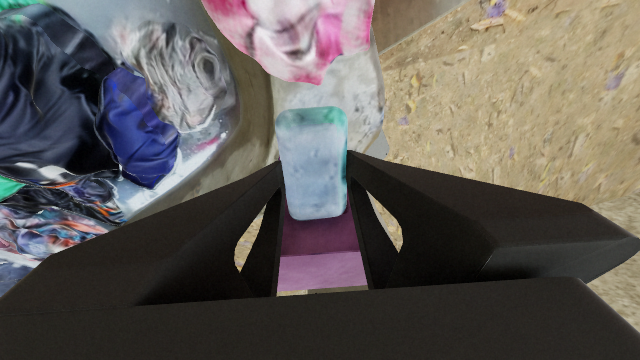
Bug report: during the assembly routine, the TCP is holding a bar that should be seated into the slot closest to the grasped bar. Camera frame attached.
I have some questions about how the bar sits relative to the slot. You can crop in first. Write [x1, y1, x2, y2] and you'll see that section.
[210, 50, 410, 250]
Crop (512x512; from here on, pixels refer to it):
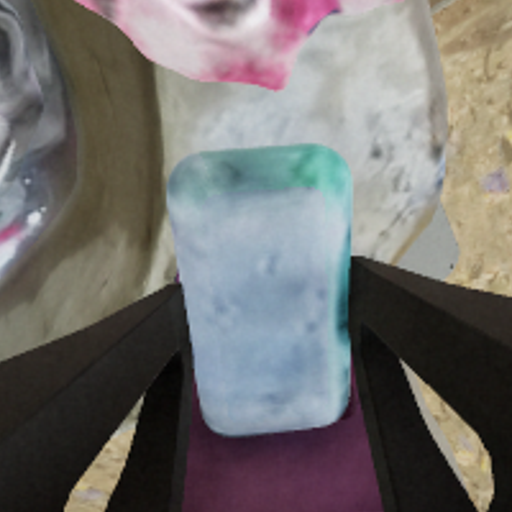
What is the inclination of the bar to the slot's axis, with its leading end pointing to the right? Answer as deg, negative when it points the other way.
1
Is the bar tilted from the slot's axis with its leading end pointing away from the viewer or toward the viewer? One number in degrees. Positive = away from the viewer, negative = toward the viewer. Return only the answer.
-12
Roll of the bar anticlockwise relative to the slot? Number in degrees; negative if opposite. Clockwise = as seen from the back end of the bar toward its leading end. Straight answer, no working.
5
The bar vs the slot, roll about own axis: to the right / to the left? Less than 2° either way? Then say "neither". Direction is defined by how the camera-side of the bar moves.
Right
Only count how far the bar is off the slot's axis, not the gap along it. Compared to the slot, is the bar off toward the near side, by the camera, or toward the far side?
Toward the near side, 10 mm.
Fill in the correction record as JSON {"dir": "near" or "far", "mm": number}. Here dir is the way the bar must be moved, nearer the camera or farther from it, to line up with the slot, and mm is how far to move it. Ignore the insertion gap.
{"dir": "far", "mm": 10}
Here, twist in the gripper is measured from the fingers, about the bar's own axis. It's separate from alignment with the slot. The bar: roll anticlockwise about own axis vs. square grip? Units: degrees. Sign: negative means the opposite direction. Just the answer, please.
5
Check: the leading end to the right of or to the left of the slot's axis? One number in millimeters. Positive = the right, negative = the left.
-1
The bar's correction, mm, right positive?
1 mm
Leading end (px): (277, 422)
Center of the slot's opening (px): (281, 398)
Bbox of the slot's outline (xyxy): [207, 372, 356, 427]
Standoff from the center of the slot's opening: 2 mm
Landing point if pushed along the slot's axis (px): (277, 428)
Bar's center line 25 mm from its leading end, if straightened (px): (273, 344)
